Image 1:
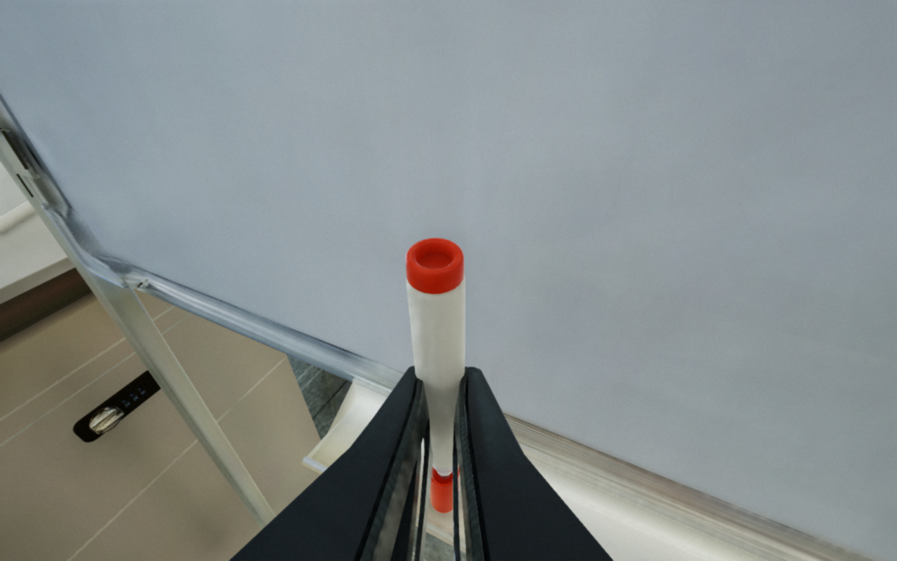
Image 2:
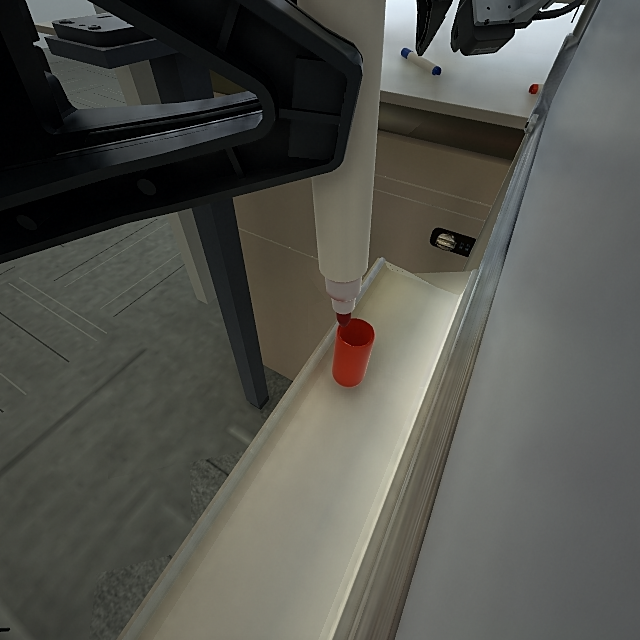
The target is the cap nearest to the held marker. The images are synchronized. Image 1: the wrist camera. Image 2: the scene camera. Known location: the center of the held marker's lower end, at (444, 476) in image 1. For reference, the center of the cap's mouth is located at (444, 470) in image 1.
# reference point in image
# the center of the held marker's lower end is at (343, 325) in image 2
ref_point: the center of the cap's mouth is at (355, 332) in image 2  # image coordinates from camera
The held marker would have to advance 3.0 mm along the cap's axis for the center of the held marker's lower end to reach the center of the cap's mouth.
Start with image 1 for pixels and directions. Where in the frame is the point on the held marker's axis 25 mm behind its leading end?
(443, 442)
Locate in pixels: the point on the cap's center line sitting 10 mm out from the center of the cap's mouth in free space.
(443, 455)
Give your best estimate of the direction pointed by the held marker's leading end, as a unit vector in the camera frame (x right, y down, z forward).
[0.01, 0.73, 0.69]
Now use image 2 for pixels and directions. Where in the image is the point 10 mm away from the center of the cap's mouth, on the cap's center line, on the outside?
(359, 307)
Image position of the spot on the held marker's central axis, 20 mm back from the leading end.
(343, 267)
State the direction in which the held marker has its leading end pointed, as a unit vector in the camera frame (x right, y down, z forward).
[0.06, 0.66, 0.75]
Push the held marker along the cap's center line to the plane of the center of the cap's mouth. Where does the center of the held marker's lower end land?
(342, 332)
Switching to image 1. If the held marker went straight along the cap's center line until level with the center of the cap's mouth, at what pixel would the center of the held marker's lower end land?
(445, 480)
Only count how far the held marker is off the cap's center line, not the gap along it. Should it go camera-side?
No.
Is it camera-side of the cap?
Yes.
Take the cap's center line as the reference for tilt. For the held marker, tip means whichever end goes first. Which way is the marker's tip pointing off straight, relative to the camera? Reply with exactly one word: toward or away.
away
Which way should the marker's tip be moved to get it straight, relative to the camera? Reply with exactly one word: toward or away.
toward
